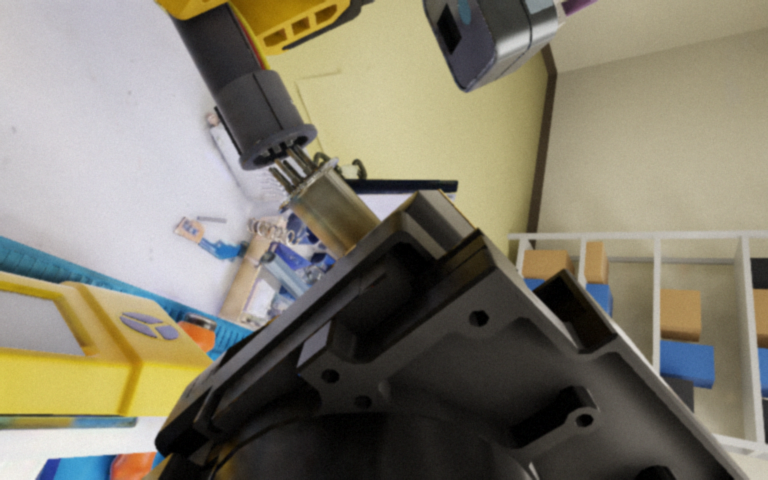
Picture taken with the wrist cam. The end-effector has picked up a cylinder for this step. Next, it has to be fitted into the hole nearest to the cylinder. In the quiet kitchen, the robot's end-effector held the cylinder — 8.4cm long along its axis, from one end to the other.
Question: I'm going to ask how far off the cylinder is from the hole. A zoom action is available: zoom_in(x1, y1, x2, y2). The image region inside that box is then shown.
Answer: zoom_in(220, 80, 420, 280)
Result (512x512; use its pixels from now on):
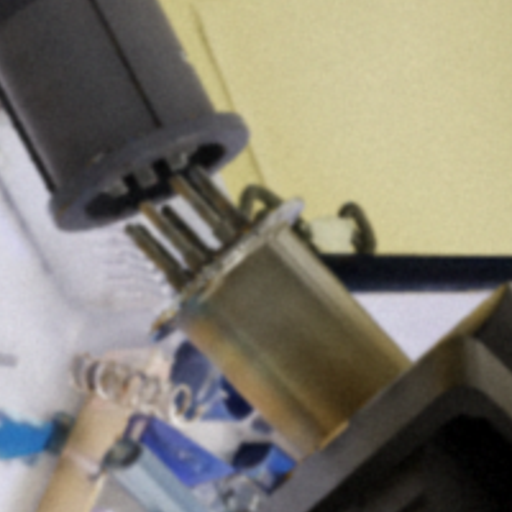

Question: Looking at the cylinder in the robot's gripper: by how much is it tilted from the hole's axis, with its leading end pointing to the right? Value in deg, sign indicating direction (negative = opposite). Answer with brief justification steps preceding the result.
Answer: Leading end at (159, 197)
30 mm back along its center line: (309, 358)
If it were straight, that would be at (262, 391)
The difference has a component of 57.8 px to the right
At about 7.17 px/mm, that's 57.8 / 7.17 = 8.1 mm
Its back end leans asin(8.1 / 30) = 16° that way, so its leading end points to the left
Final answer: -16

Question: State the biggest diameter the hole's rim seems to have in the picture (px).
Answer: 154

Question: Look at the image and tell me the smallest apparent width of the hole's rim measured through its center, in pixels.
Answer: 35

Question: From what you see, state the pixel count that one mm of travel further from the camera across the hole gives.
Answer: 1.6

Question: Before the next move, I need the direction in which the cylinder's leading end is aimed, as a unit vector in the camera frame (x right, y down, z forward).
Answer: [-0.67, -0.73, -0.12]

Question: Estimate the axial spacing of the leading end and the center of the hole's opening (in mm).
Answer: 2.7

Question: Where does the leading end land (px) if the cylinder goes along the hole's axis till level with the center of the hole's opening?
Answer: (150, 180)
